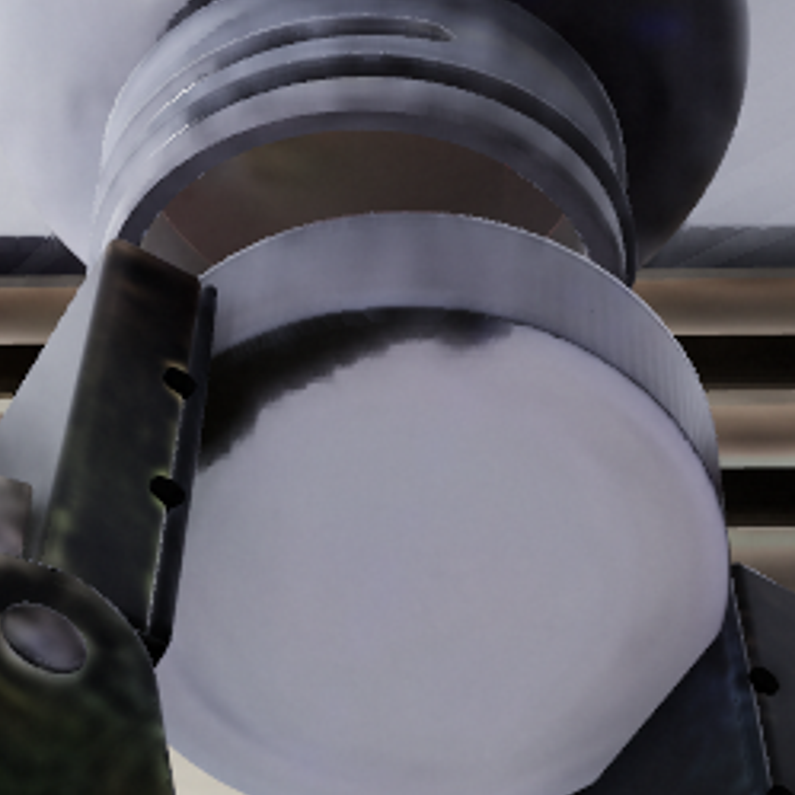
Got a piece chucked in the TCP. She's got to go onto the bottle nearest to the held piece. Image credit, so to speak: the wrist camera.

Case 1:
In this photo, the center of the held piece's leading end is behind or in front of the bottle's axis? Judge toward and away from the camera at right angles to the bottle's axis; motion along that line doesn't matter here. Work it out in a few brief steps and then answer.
Leading end at (406, 485), bottle at (362, 316)
Gap along the axis ≈ 11.4 mm
Pushed straight on, it lands at (405, 361)
Its miss has a component of 45.8 px away from the viewer
Scale that way ≈ 10.88 px/mm
Offset = 45.8 / 10.88 = 4.2 mm
Final answer: Behind
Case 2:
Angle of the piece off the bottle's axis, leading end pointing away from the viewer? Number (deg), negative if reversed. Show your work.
Leading end at (406, 485)
10 mm back along its center line: (406, 576)
If it were straight, that would be at (407, 604)
The difference has a component of 24.3 px toward the viewer
At about 10.7 px/mm, that's 24.3 / 10.7 = 2.3 mm
Its tail end leans asin(2.3 / 10) = 13° that way, so its leading end points away from the viewer
Final answer: +13
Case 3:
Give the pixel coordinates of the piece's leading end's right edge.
(717, 487)
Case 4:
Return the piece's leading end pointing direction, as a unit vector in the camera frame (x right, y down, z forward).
[0.01, -0.54, 0.84]
